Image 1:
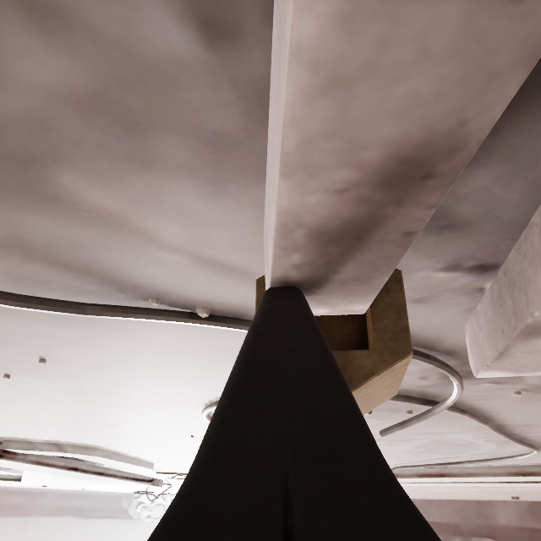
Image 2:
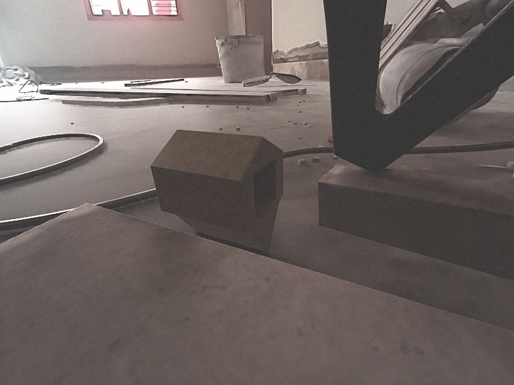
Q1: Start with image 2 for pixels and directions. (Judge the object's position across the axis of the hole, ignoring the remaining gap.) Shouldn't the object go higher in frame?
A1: No

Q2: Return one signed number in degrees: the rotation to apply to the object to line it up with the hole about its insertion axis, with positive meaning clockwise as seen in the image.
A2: 2

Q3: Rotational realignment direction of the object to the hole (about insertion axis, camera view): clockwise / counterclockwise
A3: clockwise

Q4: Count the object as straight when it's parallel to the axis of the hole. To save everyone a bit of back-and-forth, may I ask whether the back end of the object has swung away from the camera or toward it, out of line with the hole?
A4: Toward

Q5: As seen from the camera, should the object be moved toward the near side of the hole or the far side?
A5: near

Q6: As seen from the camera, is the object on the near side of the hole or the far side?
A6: far

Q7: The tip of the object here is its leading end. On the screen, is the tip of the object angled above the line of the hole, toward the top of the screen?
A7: Yes
